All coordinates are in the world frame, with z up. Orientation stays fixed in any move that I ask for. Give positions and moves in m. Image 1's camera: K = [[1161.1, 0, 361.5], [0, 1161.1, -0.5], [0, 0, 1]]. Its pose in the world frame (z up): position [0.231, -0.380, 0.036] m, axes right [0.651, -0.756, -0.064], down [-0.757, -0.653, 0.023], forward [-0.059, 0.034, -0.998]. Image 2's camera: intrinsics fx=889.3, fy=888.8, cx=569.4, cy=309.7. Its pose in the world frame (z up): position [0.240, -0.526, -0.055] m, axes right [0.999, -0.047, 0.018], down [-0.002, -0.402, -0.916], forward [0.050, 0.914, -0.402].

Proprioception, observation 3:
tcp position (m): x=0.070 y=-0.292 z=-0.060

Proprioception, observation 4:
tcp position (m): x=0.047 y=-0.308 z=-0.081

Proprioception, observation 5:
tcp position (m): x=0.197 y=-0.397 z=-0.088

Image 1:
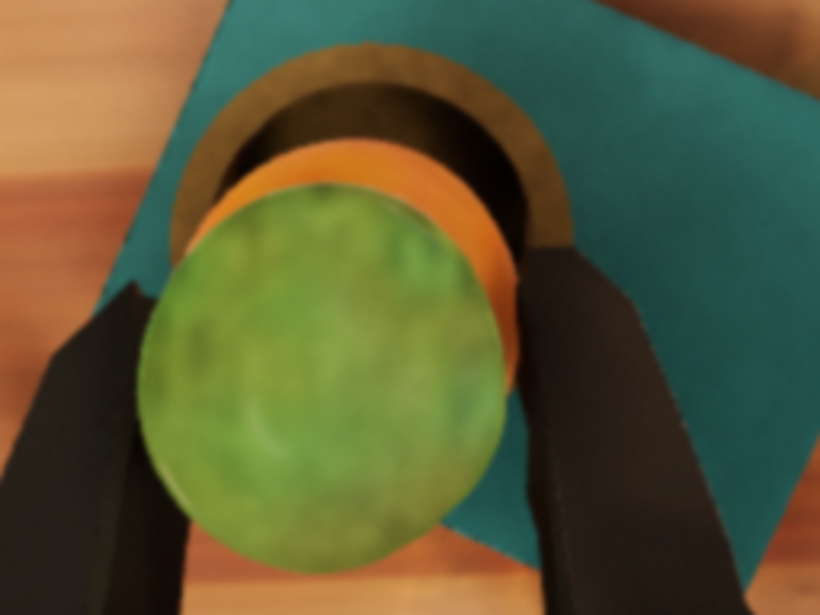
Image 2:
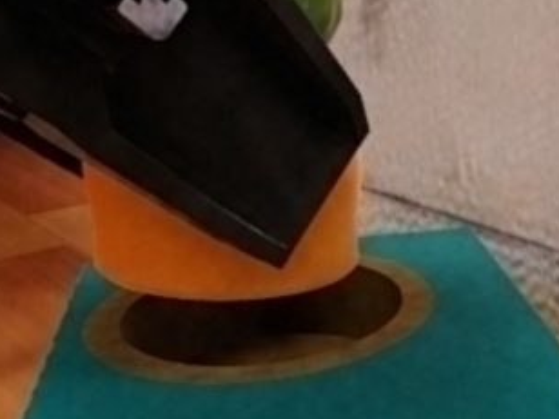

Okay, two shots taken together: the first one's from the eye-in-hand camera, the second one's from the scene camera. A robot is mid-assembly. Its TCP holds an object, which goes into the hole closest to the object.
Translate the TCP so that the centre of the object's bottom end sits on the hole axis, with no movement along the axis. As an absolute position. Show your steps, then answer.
Now at x=0.197 y=-0.397 z=-0.088
Move by x=0.004 y=0.002 z=0.000
x: 0.197 + 0.004 = 0.201
y: -0.397 + 0.002 = -0.395
z: -0.088 + 0.000 = -0.088
Final answer: x=0.201 y=-0.395 z=-0.088

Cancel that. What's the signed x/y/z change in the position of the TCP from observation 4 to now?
x=0.150 y=-0.089 z=-0.007

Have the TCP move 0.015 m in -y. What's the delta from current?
x=0.000 y=-0.015 z=0.000
